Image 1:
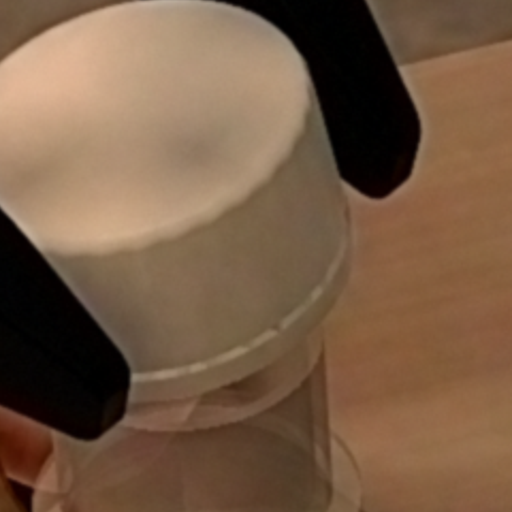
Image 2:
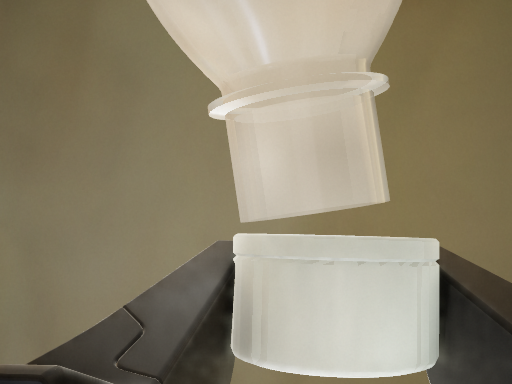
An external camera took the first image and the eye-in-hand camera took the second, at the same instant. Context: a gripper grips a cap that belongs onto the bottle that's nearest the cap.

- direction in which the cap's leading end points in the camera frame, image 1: [0.28, 0.71, 0.65]
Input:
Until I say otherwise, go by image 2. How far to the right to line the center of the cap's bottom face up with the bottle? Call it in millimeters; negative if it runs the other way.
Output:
-2.6
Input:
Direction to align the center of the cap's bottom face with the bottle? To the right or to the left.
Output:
left
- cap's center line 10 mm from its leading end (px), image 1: [149, 191]
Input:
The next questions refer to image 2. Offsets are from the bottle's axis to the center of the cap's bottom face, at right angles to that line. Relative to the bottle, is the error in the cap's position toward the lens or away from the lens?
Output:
Toward the lens
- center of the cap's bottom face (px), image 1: [176, 274]
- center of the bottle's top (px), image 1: [182, 338]
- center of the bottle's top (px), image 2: [314, 211]
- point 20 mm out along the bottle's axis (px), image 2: [332, 331]
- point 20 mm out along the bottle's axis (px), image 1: [165, 156]
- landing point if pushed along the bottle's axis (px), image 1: [180, 312]
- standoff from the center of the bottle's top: 4.3 mm
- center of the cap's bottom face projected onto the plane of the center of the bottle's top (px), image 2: [330, 209]
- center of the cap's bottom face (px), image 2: [334, 236]
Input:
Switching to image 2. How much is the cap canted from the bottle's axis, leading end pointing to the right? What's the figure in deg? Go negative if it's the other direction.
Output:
9
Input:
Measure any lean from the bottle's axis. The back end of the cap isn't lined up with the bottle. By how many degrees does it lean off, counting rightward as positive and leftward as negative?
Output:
-9°
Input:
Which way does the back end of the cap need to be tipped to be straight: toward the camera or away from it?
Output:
The back end needs to be tipped away from the camera.
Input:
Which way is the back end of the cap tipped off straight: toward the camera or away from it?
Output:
The back end is tipped toward the camera.
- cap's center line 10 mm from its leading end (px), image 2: [333, 299]
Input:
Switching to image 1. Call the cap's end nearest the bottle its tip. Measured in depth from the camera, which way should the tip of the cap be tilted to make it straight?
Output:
Toward the camera
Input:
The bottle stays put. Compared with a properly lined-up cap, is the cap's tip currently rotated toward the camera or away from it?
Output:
The tip is rotated 3° away from the camera.
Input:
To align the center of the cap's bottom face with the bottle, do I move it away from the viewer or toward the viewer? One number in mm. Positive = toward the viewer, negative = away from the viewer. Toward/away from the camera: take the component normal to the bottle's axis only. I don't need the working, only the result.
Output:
3.7
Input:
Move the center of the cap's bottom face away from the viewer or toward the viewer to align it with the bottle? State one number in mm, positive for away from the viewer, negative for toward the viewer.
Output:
-3.7
